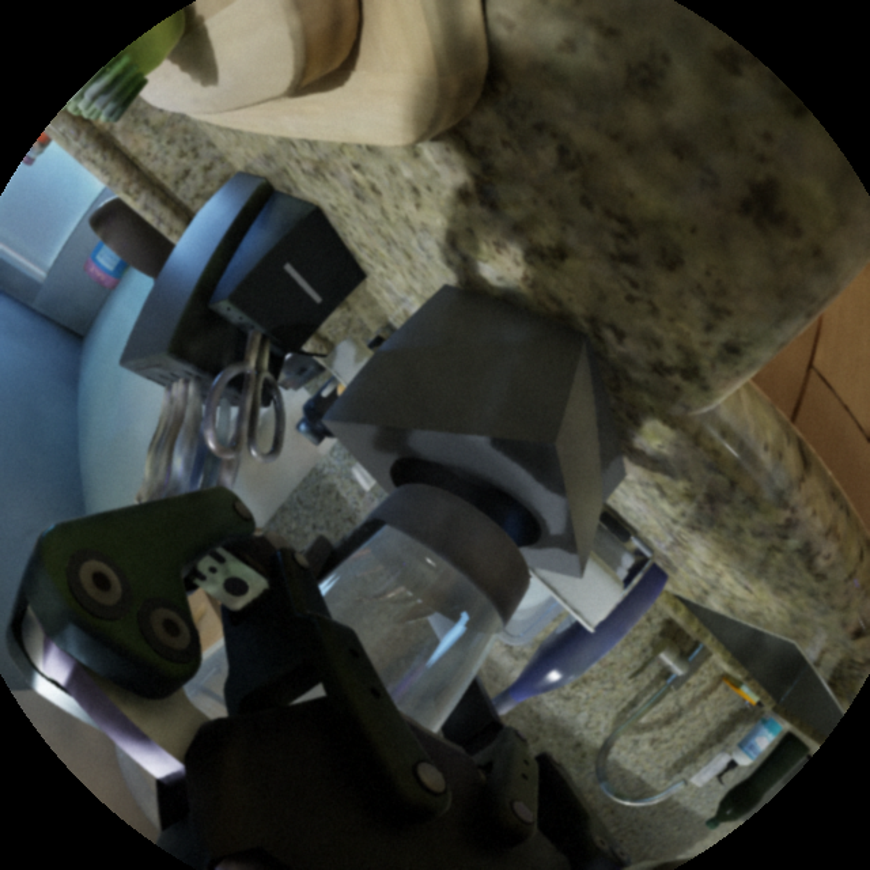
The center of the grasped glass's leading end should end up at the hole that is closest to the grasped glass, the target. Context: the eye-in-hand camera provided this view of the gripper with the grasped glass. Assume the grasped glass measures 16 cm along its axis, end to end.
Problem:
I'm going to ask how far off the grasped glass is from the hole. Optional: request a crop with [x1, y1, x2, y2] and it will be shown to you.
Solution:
[360, 360, 680, 680]
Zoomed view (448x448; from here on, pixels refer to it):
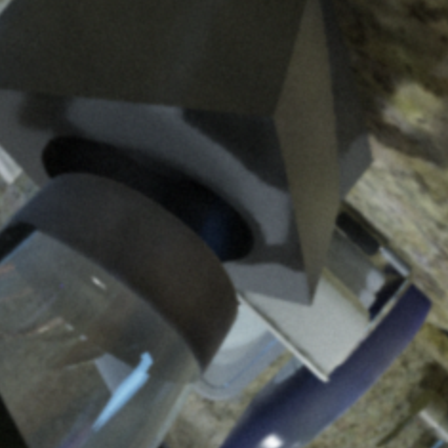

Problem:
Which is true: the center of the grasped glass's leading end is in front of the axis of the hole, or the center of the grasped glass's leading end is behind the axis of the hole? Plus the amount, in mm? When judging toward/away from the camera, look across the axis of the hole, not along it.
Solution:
in front, 5.8 mm

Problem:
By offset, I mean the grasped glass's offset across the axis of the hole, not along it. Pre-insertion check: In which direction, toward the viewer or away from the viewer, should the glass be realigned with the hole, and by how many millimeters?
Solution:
Away from the viewer, 5.8 mm

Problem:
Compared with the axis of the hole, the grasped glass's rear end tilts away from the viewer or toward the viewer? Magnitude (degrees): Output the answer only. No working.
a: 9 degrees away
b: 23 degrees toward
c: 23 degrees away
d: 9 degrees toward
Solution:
d

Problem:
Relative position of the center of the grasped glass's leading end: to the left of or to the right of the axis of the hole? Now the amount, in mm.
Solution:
right, 5.5 mm

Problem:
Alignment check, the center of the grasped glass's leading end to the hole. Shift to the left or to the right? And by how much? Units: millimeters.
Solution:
left, 5.5 mm

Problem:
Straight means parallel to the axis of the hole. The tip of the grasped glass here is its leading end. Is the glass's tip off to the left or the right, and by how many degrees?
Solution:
The right, 12°

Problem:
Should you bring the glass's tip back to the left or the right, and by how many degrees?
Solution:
The left, 12°
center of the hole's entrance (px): [143, 209]
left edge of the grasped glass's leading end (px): [53, 189]
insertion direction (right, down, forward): [0.44, -0.76, 0.48]
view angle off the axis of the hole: 70 degrees
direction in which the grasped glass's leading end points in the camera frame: [0.60, -0.58, 0.55]
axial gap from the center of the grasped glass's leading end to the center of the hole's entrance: 16.6 mm
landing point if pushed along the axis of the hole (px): [160, 210]
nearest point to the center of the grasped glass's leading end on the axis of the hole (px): [123, 251]
